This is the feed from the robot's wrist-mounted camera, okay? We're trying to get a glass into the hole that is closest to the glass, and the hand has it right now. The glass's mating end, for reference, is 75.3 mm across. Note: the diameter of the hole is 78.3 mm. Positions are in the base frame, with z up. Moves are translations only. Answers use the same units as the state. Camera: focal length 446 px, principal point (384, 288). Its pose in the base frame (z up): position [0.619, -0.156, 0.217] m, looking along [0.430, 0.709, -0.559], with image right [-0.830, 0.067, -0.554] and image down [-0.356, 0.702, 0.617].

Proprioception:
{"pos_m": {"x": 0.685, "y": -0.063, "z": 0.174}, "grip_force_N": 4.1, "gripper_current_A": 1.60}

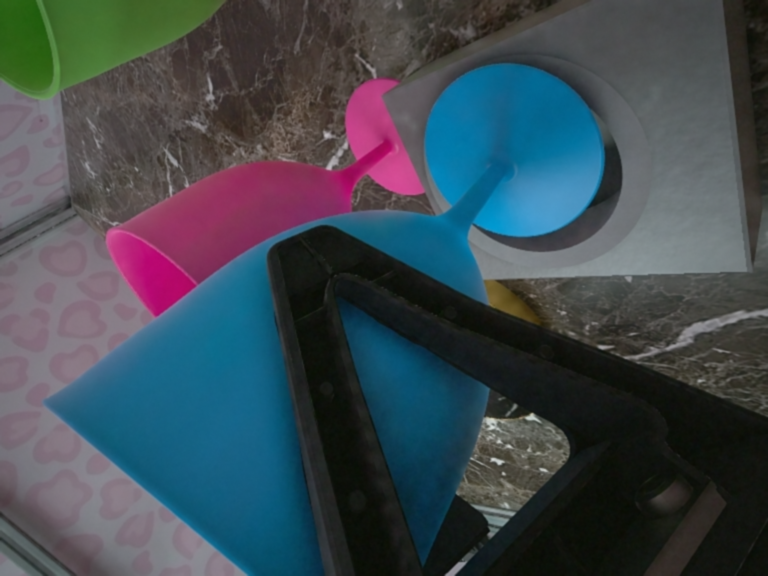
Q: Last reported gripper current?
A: 1.60 A
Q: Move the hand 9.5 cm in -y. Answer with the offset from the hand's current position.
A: {"x": 0.000, "y": -0.095, "z": 0.000}
